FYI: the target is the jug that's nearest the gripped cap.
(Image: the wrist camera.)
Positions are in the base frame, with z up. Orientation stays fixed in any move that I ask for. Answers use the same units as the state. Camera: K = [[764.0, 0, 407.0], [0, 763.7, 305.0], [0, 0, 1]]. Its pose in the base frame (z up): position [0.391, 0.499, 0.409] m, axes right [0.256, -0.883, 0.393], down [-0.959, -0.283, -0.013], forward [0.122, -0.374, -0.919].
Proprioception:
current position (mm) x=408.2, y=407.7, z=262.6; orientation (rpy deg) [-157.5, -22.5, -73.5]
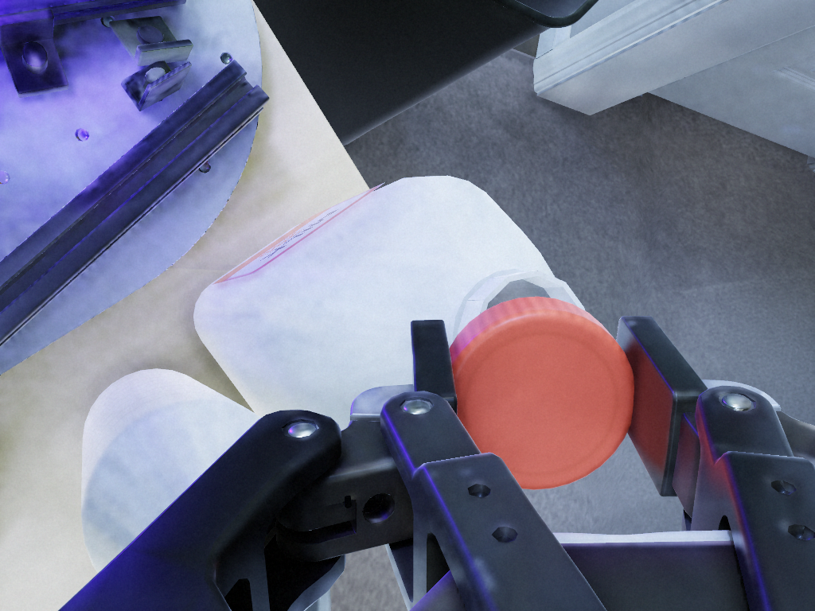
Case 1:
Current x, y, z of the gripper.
x=408.2, y=407.7, z=262.6
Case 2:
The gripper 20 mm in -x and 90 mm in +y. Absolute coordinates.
x=388.2, y=497.7, z=262.6
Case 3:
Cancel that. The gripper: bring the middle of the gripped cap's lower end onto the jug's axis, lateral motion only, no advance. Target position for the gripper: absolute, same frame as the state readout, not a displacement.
x=421.0, y=396.1, z=262.6
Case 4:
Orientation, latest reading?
[-157.5, -22.5, -73.5]
